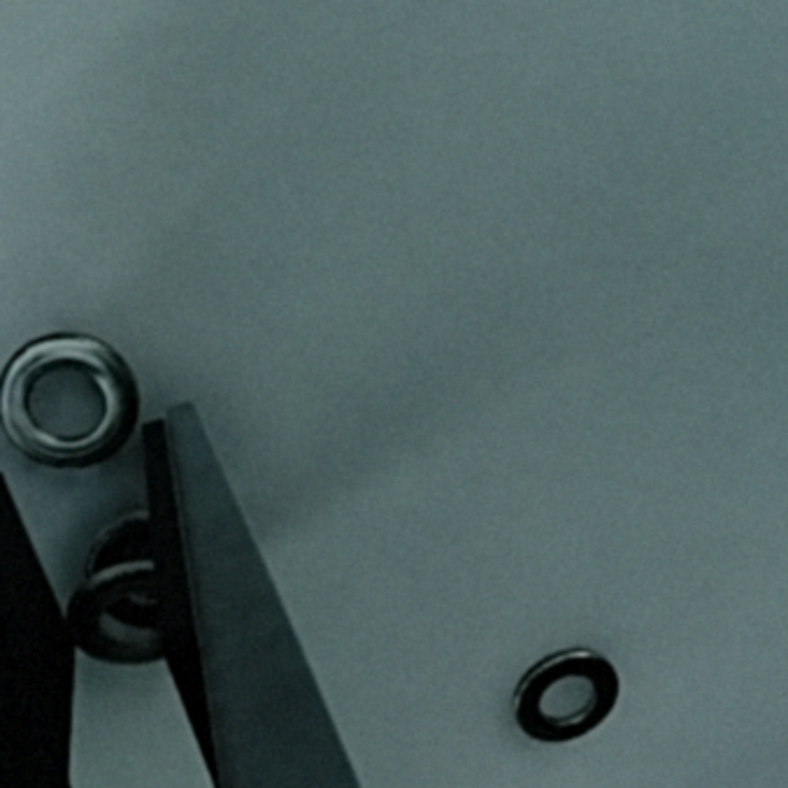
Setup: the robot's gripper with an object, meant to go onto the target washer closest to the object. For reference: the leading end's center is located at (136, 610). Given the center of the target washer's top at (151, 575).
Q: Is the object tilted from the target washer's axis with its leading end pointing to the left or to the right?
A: left
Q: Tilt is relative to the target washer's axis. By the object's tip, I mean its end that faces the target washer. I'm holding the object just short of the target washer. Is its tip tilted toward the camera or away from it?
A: Toward the camera.
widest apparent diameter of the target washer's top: 132 px
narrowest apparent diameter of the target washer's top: 113 px
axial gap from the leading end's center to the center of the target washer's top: 9.2 mm
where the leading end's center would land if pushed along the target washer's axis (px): (139, 577)
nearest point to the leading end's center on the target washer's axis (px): (148, 609)
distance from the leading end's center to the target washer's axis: 1.7 mm
